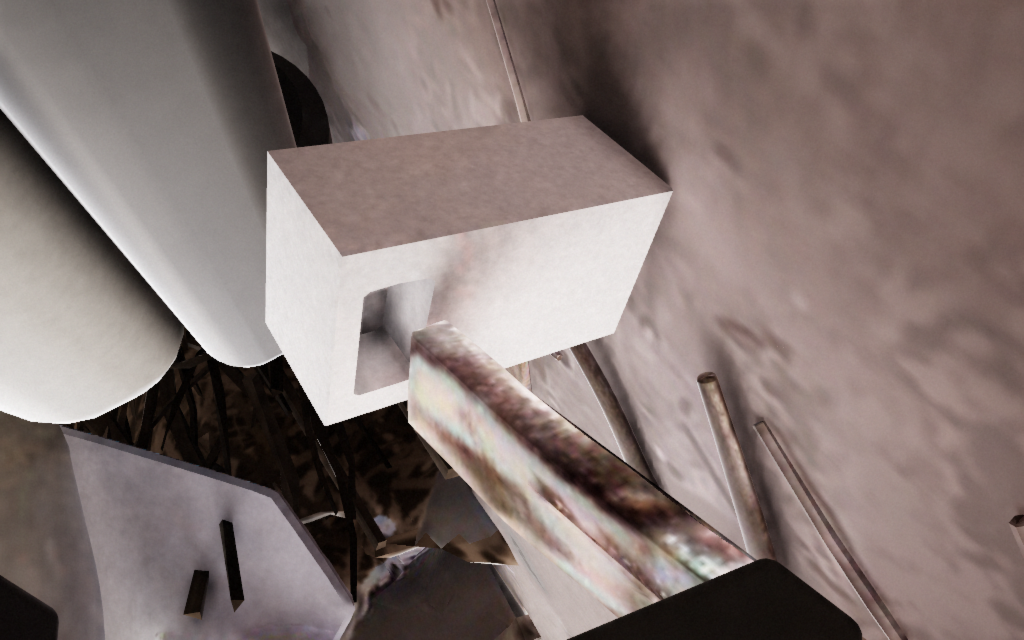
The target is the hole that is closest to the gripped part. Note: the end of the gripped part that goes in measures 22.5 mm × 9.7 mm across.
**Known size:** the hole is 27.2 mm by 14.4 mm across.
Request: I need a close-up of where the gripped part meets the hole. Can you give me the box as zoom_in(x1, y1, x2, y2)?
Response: zoom_in(180, 90, 730, 640)
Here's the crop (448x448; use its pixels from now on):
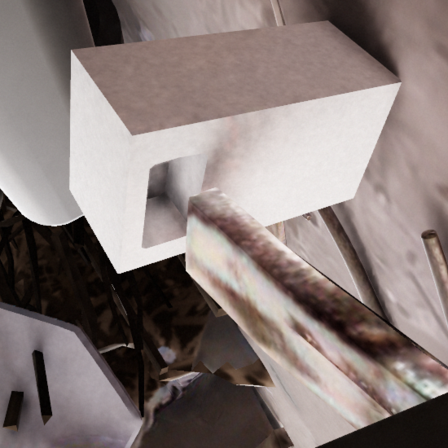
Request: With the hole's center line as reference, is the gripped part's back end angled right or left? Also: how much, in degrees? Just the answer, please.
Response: right, 11°
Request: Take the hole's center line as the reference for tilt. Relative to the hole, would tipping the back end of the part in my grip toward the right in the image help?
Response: No
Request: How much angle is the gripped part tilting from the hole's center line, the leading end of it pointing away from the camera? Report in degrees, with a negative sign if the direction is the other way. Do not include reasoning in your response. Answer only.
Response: 2
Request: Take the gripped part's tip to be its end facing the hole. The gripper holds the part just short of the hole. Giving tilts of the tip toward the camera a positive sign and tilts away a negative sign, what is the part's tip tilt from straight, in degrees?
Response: -2°
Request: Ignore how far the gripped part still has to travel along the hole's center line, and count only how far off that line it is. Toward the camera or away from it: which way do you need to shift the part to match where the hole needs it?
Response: Toward
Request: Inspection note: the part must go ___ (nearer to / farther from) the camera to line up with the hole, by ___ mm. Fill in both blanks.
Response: Nearer to, 9.4 mm
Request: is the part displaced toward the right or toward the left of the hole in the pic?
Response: toward the right
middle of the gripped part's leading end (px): (198, 226)
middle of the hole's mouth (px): (173, 202)
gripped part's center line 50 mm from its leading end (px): (353, 360)
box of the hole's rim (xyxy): [139, 150, 209, 250]
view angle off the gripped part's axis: 54°
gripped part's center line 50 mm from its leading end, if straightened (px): (319, 396)
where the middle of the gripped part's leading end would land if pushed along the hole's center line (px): (192, 217)
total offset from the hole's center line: 9.5 mm
